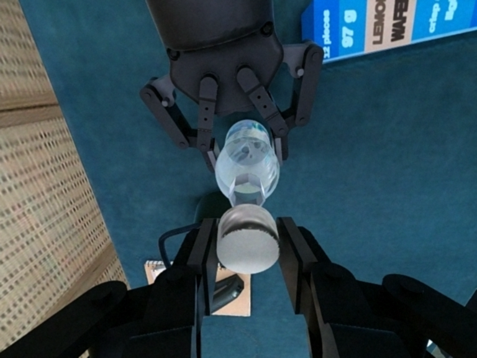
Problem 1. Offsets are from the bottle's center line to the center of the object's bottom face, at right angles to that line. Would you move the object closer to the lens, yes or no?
No
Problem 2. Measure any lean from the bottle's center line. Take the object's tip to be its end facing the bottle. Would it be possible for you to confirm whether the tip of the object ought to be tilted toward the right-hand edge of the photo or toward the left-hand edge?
It ought to be tilted toward the right-hand edge.
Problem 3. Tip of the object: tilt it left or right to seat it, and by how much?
Right by 3°
